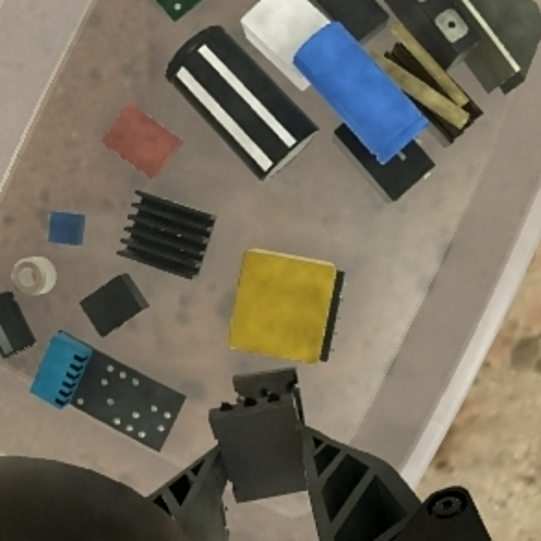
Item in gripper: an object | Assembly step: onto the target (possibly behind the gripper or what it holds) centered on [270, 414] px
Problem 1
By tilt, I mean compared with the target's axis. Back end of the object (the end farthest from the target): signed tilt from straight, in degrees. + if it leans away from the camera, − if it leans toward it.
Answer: 14°
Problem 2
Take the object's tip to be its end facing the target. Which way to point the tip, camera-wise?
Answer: Away from the camera.
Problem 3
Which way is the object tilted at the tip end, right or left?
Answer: Left
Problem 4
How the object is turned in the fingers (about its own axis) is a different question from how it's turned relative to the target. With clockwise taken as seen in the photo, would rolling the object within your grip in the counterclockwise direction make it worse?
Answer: No
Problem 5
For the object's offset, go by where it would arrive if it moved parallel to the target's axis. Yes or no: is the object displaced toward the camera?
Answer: Yes
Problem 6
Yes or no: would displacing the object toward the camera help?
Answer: No
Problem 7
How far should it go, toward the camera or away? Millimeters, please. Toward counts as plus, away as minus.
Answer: -5 mm
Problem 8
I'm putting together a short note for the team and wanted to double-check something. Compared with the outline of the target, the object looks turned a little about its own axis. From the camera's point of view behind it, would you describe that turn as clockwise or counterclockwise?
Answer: Counterclockwise
